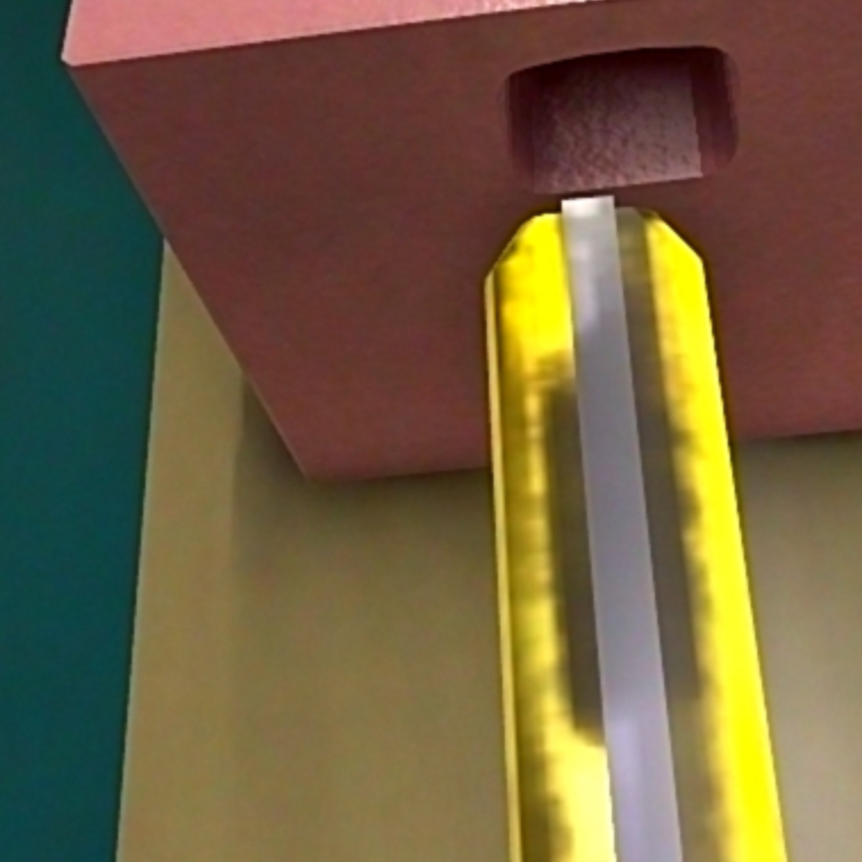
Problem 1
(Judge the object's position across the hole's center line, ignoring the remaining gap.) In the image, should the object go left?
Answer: No
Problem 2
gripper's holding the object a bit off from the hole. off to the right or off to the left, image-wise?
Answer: to the left
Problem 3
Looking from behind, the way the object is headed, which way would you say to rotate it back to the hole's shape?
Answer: Counterclockwise.
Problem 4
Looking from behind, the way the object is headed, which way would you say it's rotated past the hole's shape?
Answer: Clockwise.
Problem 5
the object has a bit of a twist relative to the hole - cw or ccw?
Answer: cw
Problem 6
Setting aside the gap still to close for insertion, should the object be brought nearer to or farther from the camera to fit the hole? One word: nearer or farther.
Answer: nearer
